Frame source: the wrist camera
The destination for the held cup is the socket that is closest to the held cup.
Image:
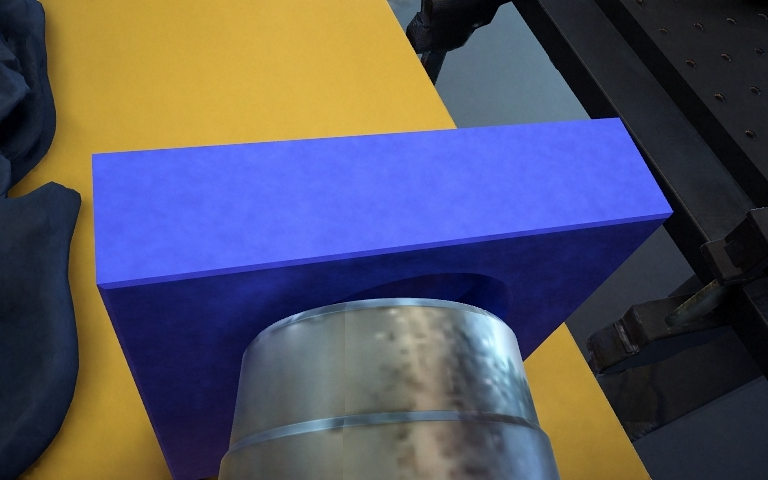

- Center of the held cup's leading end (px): [379, 347]
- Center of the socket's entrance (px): [394, 336]
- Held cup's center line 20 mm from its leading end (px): [386, 463]
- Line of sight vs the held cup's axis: 72°
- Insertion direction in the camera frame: [-0.25, -0.84, 0.48]
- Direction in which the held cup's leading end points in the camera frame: [-0.06, -0.88, 0.46]
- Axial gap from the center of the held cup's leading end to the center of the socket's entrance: 7.1 mm
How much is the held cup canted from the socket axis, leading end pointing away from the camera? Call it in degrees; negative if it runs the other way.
-1
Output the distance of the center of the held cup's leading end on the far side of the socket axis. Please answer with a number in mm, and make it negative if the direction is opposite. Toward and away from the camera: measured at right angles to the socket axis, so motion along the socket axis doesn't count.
-16.3
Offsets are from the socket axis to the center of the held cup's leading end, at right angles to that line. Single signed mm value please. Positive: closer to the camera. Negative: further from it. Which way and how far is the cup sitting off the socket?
16.3
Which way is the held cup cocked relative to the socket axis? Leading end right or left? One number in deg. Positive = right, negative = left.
11
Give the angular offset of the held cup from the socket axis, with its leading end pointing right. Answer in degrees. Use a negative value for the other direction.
11
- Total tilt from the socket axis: 11°
